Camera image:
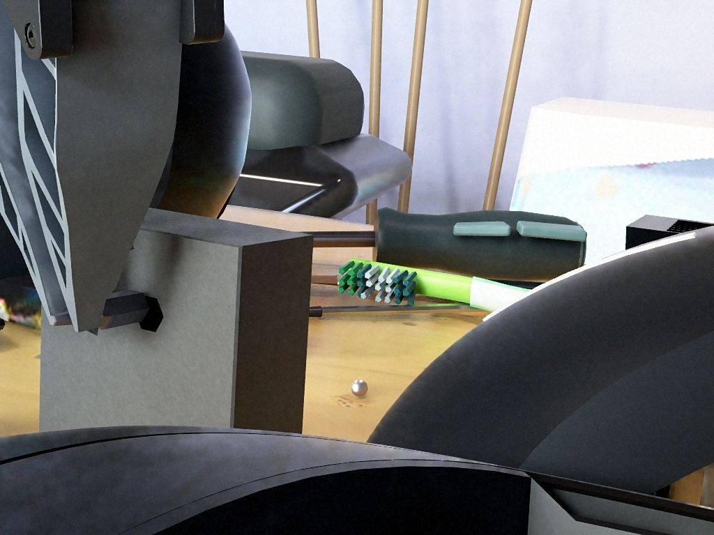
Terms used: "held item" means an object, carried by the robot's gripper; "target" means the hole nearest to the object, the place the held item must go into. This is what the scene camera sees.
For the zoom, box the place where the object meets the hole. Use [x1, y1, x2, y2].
[0, 170, 210, 380]
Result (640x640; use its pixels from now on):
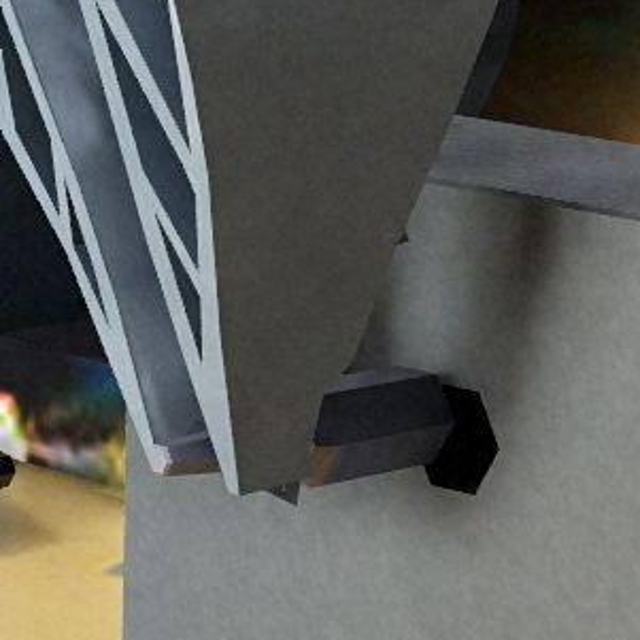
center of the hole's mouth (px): [454, 438]
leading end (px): [422, 412]
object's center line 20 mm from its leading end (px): [214, 452]
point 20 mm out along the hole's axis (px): [241, 482]
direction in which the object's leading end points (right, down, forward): [0.52, -0.10, 0.85]
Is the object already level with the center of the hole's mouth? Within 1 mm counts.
yes
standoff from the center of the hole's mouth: 1 mm
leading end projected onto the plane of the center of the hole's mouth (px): [429, 411]
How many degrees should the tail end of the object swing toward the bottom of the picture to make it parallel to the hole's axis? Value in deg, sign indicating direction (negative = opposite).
0.1
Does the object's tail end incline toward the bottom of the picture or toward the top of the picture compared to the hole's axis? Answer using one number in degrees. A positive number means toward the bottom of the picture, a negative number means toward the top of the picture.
-0.1
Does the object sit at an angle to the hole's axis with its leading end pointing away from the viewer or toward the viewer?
away
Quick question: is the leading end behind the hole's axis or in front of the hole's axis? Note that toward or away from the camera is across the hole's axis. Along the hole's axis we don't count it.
behind
